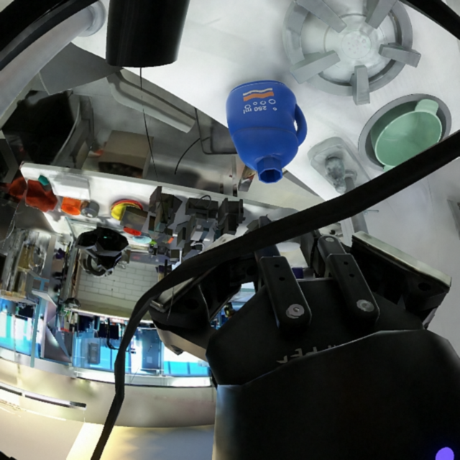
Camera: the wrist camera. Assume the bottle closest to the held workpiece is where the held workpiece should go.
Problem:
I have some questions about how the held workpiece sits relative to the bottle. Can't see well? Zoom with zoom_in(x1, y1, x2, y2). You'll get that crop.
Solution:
zoom_in(220, 160, 340, 280)
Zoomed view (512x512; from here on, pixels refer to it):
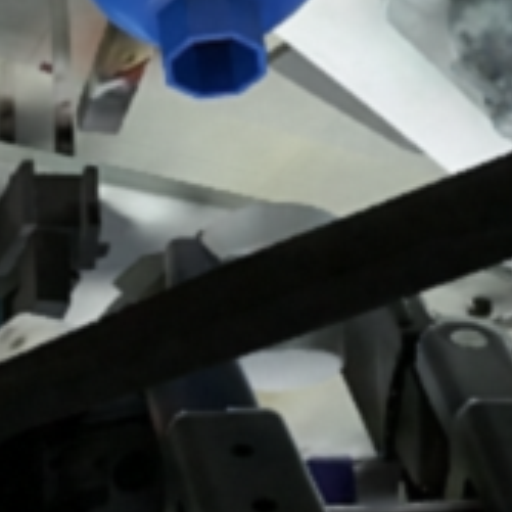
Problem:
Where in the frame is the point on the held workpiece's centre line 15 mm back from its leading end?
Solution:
[281, 321]
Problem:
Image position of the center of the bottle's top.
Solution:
[215, 67]
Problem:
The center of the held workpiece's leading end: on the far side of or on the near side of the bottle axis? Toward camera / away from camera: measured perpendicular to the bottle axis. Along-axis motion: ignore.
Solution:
far side
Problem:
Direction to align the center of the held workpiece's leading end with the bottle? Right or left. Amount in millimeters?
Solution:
6.0 mm left
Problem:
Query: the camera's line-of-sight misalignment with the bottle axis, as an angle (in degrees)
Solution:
52.4
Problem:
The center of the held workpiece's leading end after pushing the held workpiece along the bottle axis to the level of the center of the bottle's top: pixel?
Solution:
[249, 73]
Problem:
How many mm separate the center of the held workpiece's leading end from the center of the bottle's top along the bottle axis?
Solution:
34.3 mm
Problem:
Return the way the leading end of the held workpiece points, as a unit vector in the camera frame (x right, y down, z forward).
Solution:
[0.02, -0.91, 0.42]
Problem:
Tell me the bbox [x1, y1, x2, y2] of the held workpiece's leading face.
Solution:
[199, 199, 348, 272]
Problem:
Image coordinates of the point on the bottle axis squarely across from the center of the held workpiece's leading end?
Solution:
[237, 233]
